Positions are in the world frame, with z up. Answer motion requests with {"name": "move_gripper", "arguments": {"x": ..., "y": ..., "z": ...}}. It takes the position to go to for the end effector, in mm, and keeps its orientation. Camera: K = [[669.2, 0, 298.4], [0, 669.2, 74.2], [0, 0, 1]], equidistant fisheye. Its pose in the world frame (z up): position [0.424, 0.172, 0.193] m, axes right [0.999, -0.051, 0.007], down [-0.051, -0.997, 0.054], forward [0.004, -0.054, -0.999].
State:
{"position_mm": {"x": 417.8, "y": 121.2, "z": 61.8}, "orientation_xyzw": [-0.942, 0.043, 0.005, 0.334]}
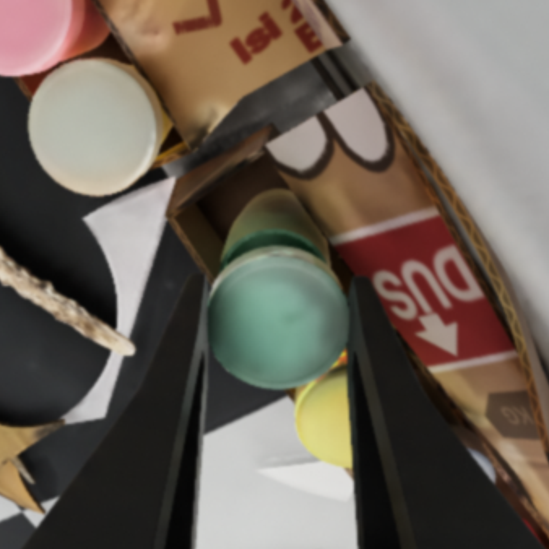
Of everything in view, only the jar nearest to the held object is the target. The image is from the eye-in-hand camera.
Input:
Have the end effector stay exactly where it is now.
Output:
{"name": "move_gripper", "arguments": {"x": 417.8, "y": 121.2, "z": 61.8}}

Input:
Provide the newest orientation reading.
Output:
[-0.942, 0.043, 0.005, 0.334]

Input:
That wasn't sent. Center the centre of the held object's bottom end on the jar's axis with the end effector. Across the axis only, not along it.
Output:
{"name": "move_gripper", "arguments": {"x": 417.3, "y": 126.7, "z": 61.8}}
